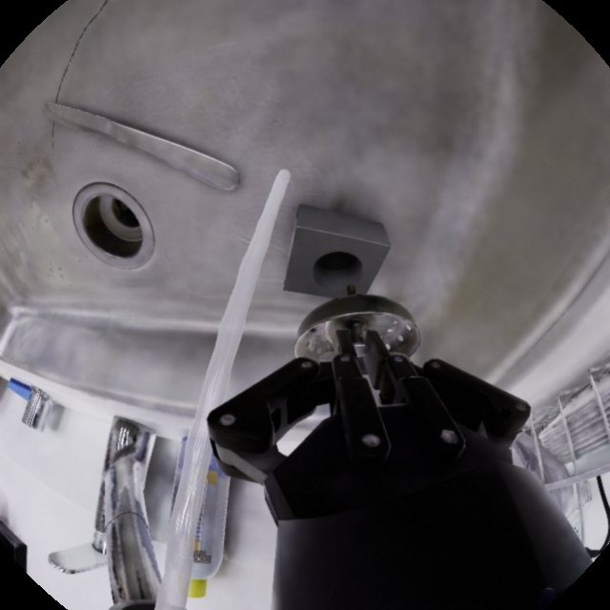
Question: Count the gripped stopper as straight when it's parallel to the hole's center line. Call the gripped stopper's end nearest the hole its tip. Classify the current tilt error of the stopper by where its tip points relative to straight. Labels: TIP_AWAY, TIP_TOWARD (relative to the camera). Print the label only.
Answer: TIP_TOWARD
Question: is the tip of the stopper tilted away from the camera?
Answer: no
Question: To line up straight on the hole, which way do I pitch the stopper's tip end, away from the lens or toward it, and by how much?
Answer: Away from the lens, 4°
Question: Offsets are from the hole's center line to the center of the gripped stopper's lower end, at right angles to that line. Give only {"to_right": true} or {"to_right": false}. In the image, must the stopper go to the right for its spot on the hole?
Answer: {"to_right": false}
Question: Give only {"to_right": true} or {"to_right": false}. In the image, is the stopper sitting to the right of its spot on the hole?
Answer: {"to_right": true}
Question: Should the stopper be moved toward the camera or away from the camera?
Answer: away from the camera
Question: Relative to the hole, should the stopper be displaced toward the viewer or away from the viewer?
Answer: Away from the viewer
